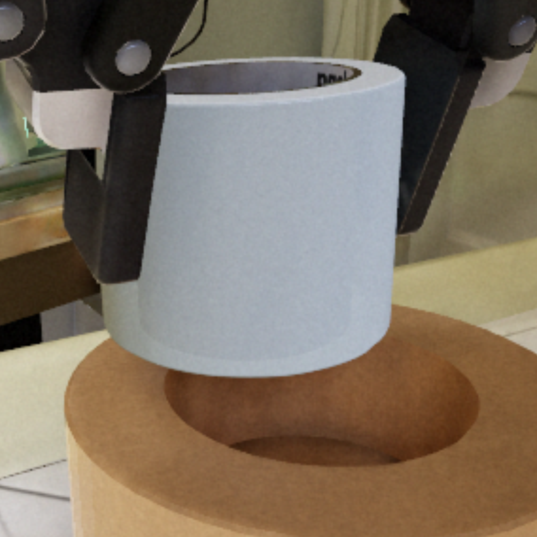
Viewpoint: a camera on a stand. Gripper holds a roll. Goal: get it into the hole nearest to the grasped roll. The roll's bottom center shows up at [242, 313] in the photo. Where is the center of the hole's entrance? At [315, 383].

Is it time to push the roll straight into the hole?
No. Move the roll 14 mm right and 10 mm toward the camera. Then slide it straight in.

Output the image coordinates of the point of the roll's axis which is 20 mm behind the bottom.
[242, 220]

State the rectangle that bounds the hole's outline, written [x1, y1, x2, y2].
[163, 325, 478, 466]

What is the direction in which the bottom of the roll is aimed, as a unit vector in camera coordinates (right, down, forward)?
[0.06, 0.93, 0.36]

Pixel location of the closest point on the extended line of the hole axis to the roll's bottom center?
[316, 336]

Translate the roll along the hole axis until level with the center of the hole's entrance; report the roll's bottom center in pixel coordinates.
[242, 357]
